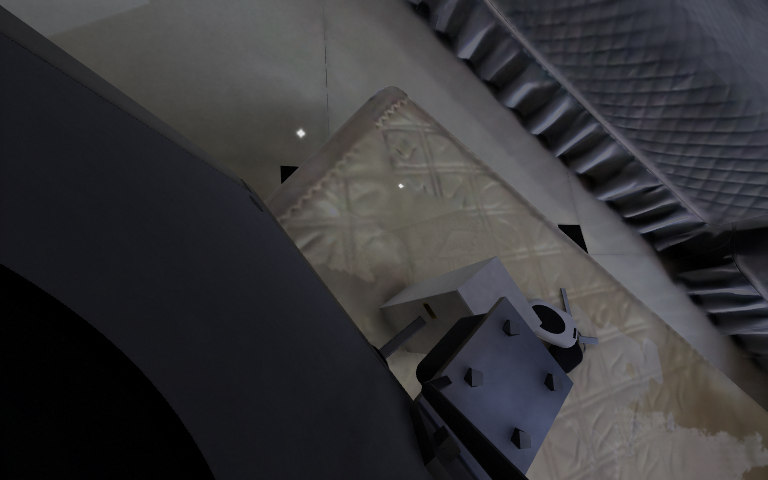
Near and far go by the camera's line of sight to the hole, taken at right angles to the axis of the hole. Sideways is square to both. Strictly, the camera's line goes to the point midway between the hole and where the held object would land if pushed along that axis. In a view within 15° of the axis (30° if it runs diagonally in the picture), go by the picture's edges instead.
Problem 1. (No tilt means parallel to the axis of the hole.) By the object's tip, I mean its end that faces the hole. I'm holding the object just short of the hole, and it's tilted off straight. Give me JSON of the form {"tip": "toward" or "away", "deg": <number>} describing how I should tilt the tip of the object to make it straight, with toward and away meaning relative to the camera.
{"tip": "away", "deg": 5}
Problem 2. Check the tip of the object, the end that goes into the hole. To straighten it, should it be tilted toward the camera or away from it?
Away from it
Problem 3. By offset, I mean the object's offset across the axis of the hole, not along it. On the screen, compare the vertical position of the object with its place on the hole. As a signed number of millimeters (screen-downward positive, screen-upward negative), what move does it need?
-1.5 mm
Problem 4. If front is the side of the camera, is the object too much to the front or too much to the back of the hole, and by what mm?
Too much to the back, 3.4 mm.
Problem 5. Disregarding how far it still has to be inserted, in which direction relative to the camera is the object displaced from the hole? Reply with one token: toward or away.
away
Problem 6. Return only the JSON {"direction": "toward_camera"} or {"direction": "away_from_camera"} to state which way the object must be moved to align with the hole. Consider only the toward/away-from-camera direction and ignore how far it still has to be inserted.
{"direction": "toward_camera"}
